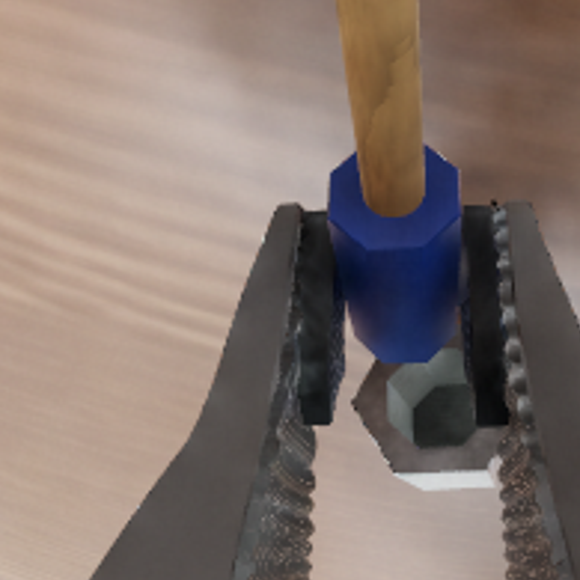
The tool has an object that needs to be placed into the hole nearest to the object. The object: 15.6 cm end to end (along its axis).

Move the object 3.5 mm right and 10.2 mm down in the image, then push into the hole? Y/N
No. Tilt the object's rear end 6 deg left and 8 deg down in the image, pivoting on its leading end. Then make that move, and guide it straight in.
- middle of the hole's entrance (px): (438, 398)
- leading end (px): (405, 318)
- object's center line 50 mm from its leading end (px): (386, 114)
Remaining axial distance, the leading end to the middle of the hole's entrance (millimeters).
Unclear when looking along the axis: probably 6 to 20 mm. A look from the side would settle it.
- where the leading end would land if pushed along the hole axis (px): (415, 339)
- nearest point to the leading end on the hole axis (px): (430, 383)
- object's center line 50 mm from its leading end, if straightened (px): (335, 179)
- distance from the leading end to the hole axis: 10.8 mm
